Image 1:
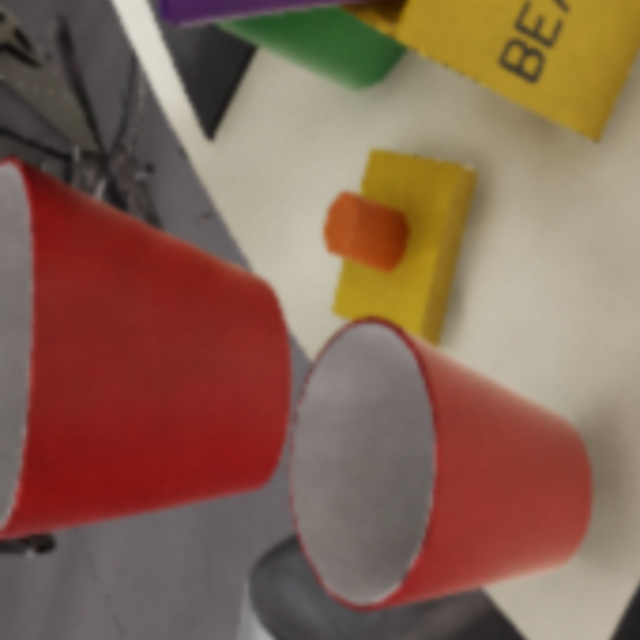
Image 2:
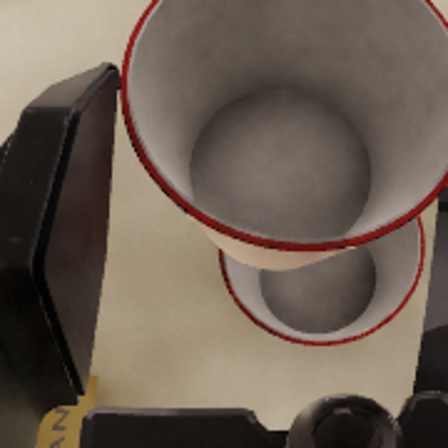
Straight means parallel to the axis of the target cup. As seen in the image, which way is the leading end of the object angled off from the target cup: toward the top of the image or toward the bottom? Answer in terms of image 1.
top

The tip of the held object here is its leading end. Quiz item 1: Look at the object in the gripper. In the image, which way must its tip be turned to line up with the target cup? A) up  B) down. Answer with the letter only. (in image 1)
B

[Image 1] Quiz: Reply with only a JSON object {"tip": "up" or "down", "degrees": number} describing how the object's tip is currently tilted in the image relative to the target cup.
{"tip": "up", "degrees": 6}

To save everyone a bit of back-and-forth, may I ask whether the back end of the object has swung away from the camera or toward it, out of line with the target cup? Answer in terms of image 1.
Away

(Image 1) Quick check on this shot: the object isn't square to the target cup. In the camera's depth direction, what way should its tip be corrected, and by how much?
Away from the camera, 3°

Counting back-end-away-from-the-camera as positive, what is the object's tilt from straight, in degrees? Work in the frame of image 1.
3 degrees

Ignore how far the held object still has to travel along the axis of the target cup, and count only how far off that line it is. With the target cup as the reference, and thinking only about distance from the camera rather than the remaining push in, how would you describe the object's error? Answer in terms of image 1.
Closer to the camera than the target

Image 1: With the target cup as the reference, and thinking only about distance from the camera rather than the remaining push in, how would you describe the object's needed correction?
Further from the camera

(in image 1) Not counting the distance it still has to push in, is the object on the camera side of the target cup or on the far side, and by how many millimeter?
On the camera side, 5.8 mm.

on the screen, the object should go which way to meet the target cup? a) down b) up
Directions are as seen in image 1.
a

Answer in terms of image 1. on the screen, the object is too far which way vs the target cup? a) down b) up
b
